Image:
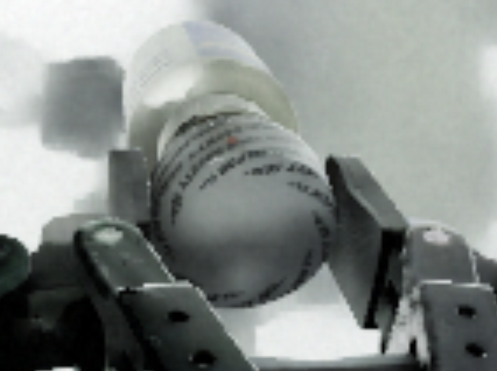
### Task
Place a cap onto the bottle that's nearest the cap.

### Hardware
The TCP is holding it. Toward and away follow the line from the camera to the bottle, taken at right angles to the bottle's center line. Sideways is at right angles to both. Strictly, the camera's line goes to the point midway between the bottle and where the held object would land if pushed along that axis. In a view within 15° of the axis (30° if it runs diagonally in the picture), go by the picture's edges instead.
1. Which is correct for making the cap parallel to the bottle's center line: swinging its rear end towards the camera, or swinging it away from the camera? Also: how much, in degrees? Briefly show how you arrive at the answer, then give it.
Leading end at (232, 189)
10 mm back along its center line: (238, 215)
If it were straight, that would be at (239, 207)
The difference has a component of 8.1 px away from the camera
At about 4.35 px/mm, that's 8.1 / 4.35 = 1.9 mm
Its rear end leans asin(1.9 / 10) = 11° that way, so its leading end points towards the camera
Answer: Towards, 11°
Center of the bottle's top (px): (226, 173)
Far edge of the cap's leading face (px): (257, 251)
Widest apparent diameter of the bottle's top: 138 px
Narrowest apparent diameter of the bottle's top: 127 px
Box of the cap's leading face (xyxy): [148, 114, 314, 256]
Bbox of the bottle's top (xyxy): [156, 107, 293, 236]
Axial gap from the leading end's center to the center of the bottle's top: 15.0 mm
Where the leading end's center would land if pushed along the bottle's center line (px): (223, 166)
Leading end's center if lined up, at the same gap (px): (235, 197)
